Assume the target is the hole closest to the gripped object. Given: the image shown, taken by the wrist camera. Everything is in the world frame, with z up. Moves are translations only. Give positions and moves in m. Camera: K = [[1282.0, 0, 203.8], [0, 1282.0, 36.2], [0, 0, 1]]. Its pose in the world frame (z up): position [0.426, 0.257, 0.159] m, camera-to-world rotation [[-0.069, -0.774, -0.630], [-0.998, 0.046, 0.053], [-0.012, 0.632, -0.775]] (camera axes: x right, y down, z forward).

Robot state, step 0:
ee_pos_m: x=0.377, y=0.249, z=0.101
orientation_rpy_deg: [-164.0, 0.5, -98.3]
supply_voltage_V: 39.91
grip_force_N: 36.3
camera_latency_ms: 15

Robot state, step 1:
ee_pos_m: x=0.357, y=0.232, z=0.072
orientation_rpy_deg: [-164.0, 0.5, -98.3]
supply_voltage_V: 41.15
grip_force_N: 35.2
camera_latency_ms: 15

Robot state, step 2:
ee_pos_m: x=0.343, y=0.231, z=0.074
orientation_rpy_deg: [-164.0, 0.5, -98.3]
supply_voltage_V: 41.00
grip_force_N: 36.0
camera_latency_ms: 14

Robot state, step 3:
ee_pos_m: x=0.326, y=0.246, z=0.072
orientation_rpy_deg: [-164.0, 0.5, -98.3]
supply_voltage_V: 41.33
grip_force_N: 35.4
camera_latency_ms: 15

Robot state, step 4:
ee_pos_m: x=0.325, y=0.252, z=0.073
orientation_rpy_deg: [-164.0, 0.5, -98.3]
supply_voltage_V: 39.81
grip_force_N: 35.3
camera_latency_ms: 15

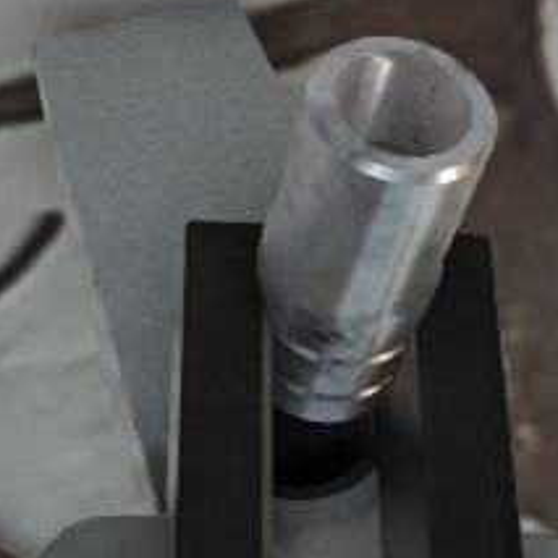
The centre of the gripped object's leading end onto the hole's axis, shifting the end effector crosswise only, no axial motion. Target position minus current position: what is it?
x=0.000, y=0.002, z=-0.001
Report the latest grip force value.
35.3 N
